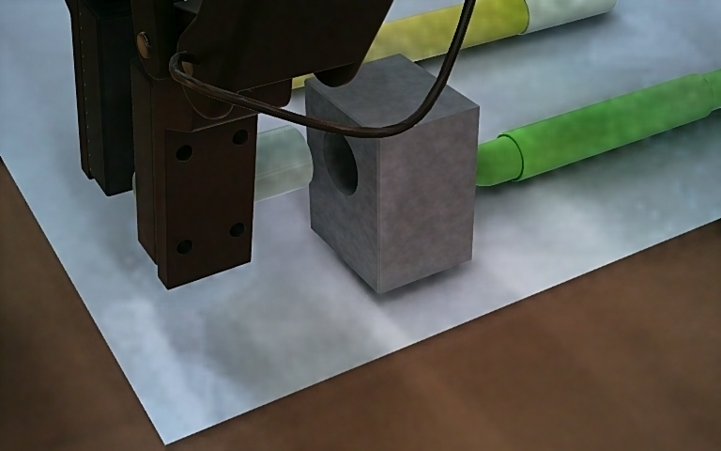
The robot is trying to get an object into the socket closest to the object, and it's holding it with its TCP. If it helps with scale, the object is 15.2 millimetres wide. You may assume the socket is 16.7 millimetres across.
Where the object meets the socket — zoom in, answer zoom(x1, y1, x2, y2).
zoom(220, 60, 380, 220)
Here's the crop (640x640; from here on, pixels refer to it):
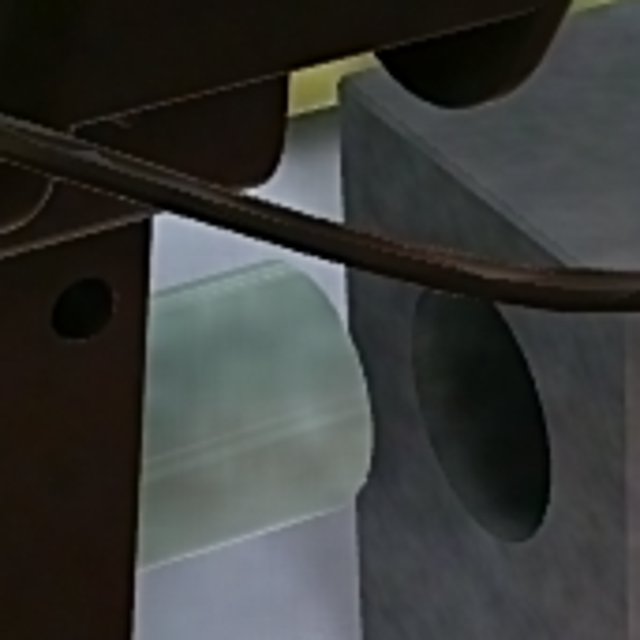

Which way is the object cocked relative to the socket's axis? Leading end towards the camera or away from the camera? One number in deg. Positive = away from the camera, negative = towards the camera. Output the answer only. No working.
4

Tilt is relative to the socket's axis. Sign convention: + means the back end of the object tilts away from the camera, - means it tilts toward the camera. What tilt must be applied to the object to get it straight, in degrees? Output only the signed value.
+4
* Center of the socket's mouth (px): (479, 409)
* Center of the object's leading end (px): (306, 383)
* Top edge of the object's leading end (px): (269, 259)
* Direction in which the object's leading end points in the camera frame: [0.83, -0.29, 0.48]

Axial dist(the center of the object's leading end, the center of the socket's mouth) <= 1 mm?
No
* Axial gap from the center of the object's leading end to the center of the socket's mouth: 10.2 mm
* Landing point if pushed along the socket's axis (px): (456, 337)
